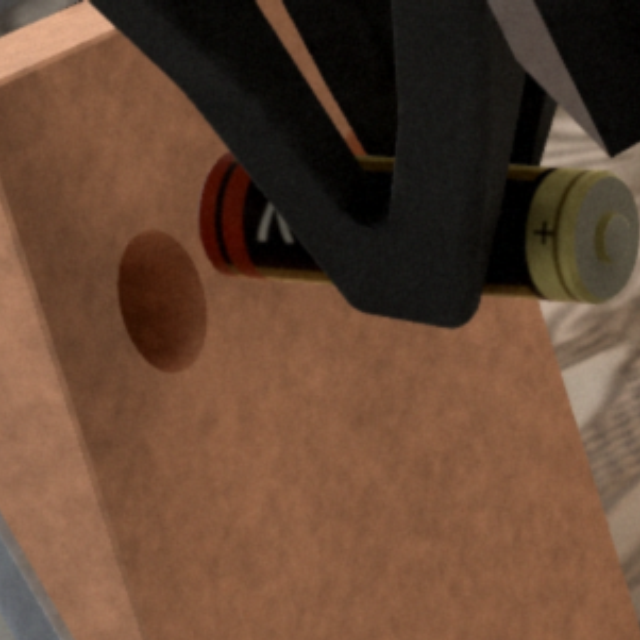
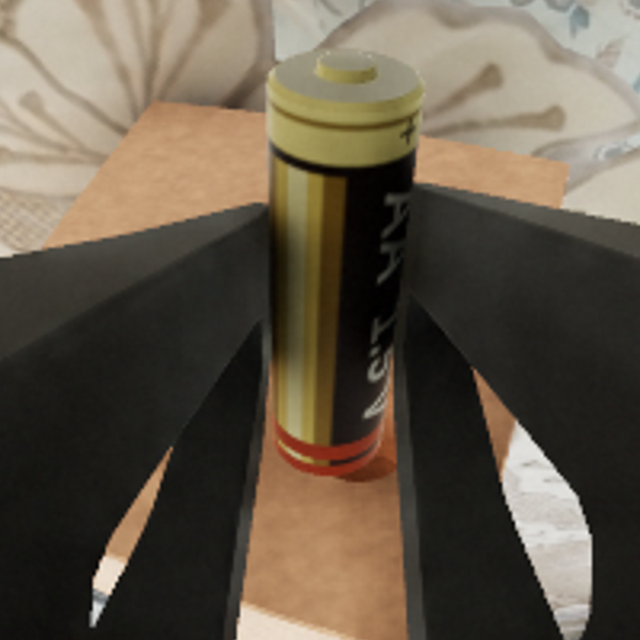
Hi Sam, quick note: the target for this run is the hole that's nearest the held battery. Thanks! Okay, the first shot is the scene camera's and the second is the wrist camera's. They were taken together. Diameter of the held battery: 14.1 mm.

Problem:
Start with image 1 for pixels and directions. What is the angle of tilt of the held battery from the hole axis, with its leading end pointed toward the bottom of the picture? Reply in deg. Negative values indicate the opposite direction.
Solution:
-13.7
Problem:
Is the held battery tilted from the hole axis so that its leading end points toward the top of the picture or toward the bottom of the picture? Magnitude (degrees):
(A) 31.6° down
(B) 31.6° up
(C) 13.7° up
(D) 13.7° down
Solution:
C
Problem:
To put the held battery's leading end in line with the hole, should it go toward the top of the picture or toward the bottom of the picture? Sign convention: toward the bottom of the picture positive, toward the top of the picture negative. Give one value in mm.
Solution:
+8
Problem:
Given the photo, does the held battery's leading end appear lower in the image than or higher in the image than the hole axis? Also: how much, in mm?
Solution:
Higher, 8 mm
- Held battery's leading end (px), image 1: x=230, y=212
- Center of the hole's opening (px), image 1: x=162, y=301
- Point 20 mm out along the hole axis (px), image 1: x=308, y=269
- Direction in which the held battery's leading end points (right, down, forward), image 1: [-0.83, -0.08, 0.54]
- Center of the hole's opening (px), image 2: x=360, y=432
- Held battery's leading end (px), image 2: x=326, y=437
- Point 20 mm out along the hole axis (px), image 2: x=351, y=353
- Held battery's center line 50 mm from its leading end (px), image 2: x=347, y=60
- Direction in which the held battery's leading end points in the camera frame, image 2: [-0.05, 0.74, 0.67]
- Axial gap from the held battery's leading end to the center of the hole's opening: 11 mm
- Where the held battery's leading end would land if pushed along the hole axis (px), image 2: x=333, y=475
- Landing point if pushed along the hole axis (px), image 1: x=148, y=231
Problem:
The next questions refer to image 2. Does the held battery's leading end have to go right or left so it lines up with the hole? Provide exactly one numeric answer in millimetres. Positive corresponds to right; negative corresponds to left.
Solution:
+5
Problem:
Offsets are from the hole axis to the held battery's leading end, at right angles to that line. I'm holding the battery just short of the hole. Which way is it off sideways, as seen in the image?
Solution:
Left.
